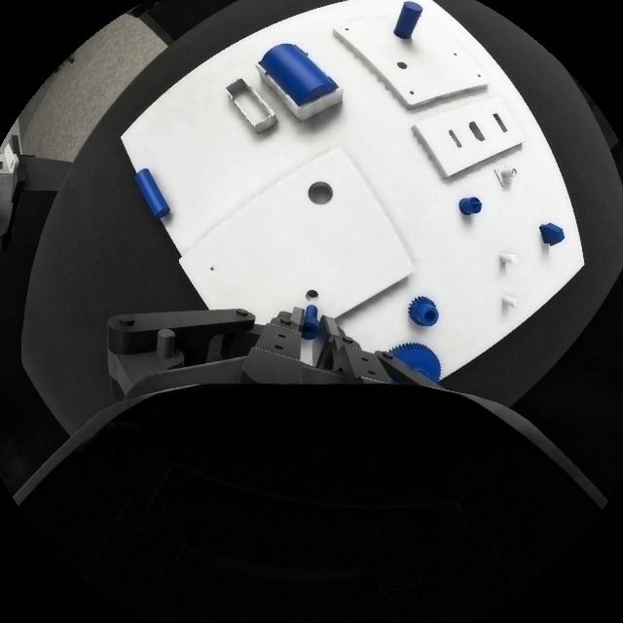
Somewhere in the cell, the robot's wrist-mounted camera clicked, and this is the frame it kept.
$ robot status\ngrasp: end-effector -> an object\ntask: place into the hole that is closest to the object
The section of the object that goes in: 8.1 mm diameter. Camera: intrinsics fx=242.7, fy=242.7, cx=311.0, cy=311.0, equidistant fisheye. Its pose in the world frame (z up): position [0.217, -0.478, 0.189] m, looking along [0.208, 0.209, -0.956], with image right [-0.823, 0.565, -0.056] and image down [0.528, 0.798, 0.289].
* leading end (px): (312, 309)
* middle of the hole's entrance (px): (312, 296)
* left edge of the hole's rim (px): (305, 296)
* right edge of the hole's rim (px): (318, 296)
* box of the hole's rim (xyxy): [305, 290, 318, 302]
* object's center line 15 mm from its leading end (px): (310, 320)
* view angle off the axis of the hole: 13.6 degrees
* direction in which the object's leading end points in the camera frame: [0.08, -0.46, 0.89]
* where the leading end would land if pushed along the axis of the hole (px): (312, 306)

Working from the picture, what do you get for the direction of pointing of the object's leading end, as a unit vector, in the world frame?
[-0.12, -0.13, -0.98]

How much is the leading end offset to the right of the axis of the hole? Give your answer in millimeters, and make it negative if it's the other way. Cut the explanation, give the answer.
+0.4

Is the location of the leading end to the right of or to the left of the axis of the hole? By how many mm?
0.4 mm right

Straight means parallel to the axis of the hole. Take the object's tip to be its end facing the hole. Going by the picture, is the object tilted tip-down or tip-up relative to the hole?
tip-up

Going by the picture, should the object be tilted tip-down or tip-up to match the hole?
tip-down

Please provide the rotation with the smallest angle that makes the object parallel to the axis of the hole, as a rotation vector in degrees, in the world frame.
[8, -7, 0]

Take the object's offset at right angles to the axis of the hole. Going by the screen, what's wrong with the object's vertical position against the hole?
It's low

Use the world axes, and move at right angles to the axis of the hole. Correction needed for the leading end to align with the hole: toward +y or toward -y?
-y

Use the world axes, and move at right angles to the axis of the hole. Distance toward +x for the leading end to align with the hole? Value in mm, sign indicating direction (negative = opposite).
-4.0
